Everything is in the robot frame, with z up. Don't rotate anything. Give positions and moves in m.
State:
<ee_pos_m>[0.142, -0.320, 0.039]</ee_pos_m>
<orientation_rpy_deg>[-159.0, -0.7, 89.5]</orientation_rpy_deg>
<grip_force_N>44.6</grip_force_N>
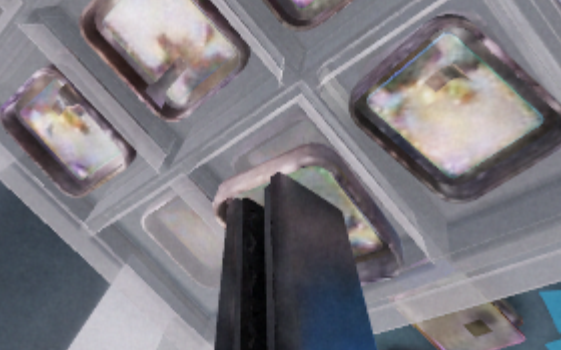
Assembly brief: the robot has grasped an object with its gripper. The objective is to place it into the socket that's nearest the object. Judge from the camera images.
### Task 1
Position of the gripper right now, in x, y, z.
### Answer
[0.142, -0.320, 0.039]
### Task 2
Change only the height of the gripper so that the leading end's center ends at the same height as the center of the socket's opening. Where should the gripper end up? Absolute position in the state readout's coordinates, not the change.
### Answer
[0.142, -0.320, 0.034]
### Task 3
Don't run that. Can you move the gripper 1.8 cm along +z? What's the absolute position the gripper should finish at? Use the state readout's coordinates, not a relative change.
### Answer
[0.142, -0.320, 0.057]
